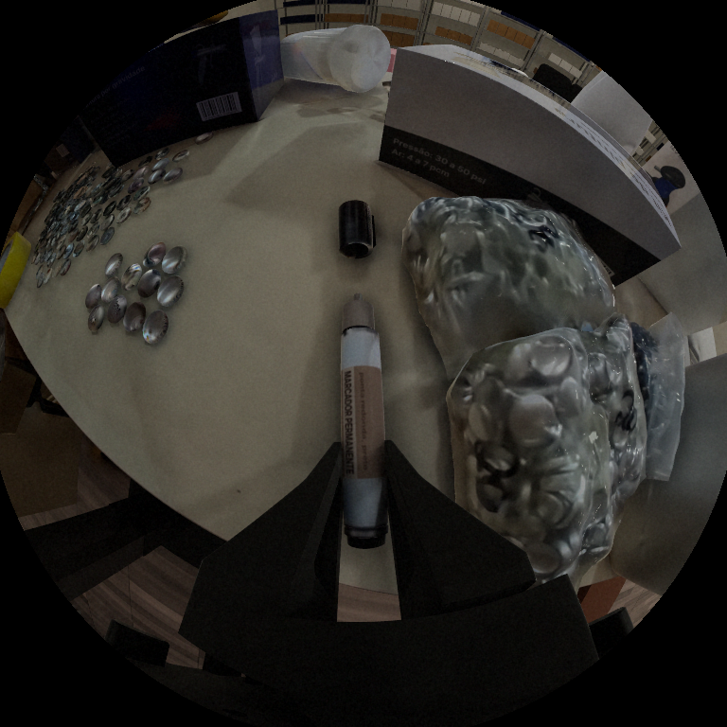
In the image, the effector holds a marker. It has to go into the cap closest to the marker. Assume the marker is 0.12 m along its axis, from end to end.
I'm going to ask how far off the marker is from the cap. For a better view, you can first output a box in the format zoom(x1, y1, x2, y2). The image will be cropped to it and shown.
zoom(270, 230, 410, 370)
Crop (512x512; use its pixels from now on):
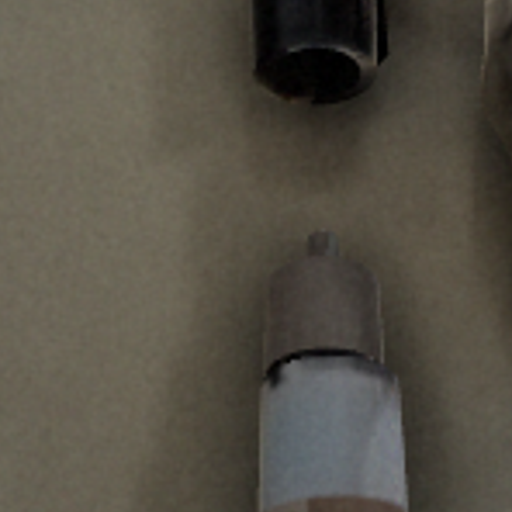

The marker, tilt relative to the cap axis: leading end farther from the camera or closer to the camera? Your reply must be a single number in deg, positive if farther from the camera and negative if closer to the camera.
10

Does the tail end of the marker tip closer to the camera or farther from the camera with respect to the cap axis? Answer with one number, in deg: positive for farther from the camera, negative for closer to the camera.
-10

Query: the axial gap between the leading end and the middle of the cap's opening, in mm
26 mm

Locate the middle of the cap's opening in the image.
(315, 73)

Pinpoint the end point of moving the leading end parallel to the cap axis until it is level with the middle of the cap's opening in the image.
(317, 83)

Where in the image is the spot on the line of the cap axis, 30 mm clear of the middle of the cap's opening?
(320, 248)

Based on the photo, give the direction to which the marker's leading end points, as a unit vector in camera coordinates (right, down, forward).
[-0.03, -0.94, 0.35]

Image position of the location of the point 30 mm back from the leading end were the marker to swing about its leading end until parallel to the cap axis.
(327, 435)

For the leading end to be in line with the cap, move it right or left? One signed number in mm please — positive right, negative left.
0

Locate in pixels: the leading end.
(321, 232)

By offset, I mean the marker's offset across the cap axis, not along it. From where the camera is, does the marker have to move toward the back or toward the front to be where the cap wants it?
front

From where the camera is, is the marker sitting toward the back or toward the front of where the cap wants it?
back
